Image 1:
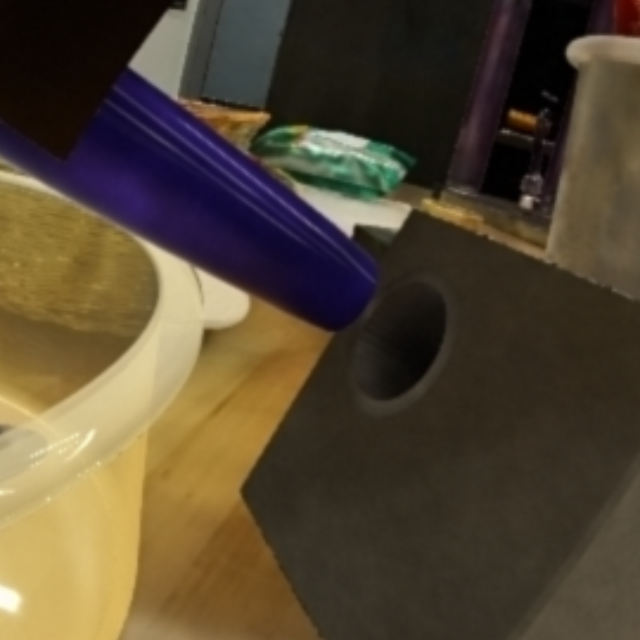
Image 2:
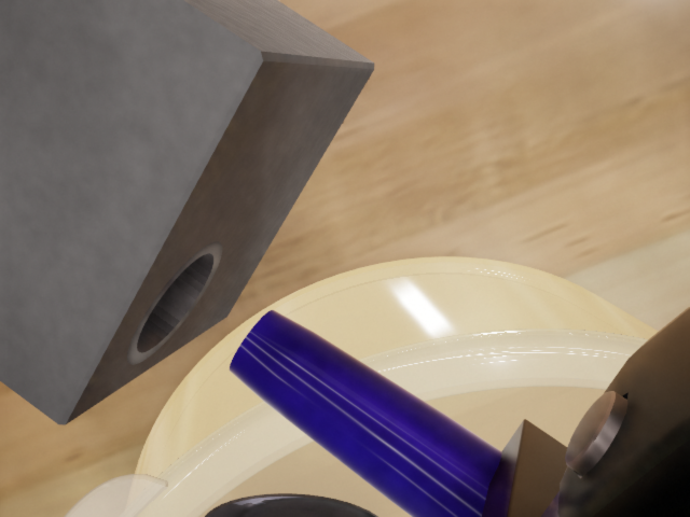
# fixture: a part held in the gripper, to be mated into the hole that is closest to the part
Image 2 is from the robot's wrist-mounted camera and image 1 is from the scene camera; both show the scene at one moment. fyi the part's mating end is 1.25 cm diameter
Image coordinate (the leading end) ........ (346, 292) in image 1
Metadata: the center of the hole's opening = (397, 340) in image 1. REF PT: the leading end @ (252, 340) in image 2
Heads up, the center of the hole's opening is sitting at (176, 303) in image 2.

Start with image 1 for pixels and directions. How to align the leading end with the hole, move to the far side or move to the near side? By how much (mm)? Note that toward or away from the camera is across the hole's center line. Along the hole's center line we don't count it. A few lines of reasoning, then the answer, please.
Image 1: leading end at (346, 292), hole at (397, 340)
Image 2: leading end at (252, 340), hole at (176, 303)
Let g be the gap along the axis, d the offset away from image 1's camera, and s the offset downward in image 1
s ≈ -1.8 mm
In image 1 it looks 7.3 mm out along the axis: 0.8 g + 0.6 d + 0.01 s = 7.3
In image 2 it looks -1.7 mm across the axis (down is positive): 0.85 d - 0.53 s = -1.7
Solving: g = 11.5 mm, d = -3.1 mm
So: 3.1 mm to the far side

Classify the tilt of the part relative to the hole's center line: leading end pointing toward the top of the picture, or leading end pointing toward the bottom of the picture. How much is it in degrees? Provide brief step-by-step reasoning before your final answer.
Leading end at (346, 292)
20 mm back along its center line: (194, 195)
If it were straight, that would be at (189, 201)
The difference has a component of 7.6 px toward the top of the picture
At about 10.71 px/mm, that's 7.6 / 10.71 = 0.7 mm
Its rear end leans asin(0.7 / 20) = 2° that way, so its leading end points toward the bottom of the picture
So: 2° down

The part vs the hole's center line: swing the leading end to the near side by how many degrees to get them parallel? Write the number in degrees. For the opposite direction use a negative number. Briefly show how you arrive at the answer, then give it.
Leading end at (346, 292)
20 mm back along its center line: (194, 195)
If it were straight, that would be at (189, 201)
The difference has a component of 1.4 px to the near side
At about 2.66 px/mm, that's 1.4 / 2.66 = 0.5 mm
Its rear end leans asin(0.5 / 20) = 1° that way, so its leading end points to the far side
So: +1
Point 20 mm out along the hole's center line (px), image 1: (264, 266)
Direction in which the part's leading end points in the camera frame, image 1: [0.66, 0.44, 0.61]
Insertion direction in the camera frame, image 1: [0.70, 0.42, 0.59]
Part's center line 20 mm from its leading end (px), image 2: (382, 432)
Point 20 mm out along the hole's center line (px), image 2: (300, 391)
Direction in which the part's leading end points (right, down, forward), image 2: [-0.82, -0.55, 0.15]
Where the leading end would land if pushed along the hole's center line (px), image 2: (179, 289)
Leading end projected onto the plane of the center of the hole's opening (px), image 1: (418, 334)
